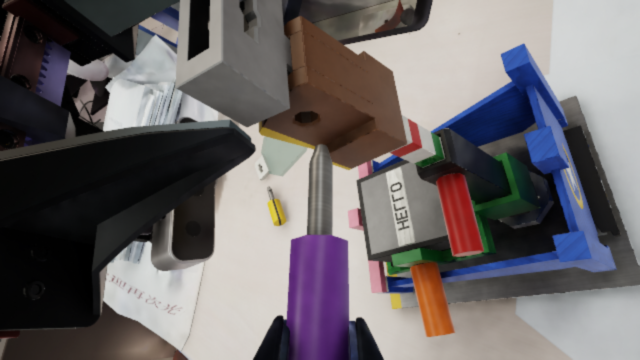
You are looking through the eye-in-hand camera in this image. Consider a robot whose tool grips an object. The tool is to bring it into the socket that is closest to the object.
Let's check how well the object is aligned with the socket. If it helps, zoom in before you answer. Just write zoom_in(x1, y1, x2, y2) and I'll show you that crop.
zoom_in(210, 50, 410, 250)
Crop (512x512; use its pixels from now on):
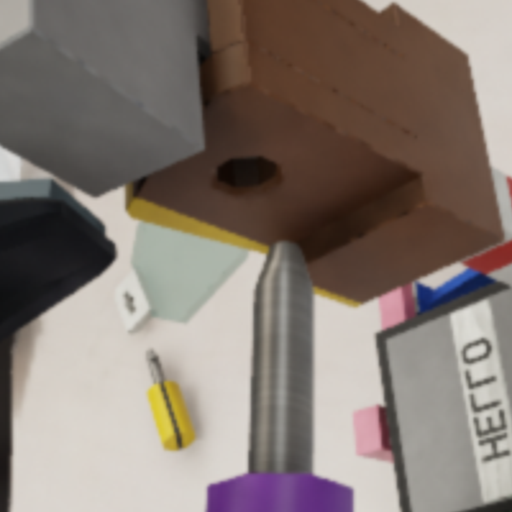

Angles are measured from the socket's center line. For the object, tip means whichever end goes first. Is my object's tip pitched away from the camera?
Yes.

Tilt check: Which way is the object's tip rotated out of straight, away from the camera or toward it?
The tip is rotated 4° away from the camera.

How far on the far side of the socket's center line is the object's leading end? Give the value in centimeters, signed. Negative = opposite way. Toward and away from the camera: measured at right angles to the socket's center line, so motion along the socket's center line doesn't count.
-0.15

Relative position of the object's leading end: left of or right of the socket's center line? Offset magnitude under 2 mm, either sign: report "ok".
Right

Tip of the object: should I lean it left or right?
Left.

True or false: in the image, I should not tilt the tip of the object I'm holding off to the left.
False
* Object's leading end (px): (285, 247)
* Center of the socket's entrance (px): (246, 176)
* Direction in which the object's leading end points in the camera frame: [0.02, -0.90, 0.44]
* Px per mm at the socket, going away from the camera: 4.2

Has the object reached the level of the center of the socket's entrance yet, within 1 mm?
No
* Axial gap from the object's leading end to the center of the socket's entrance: 1.11 cm
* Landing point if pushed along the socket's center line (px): (276, 166)
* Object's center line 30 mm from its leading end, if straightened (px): (312, 497)
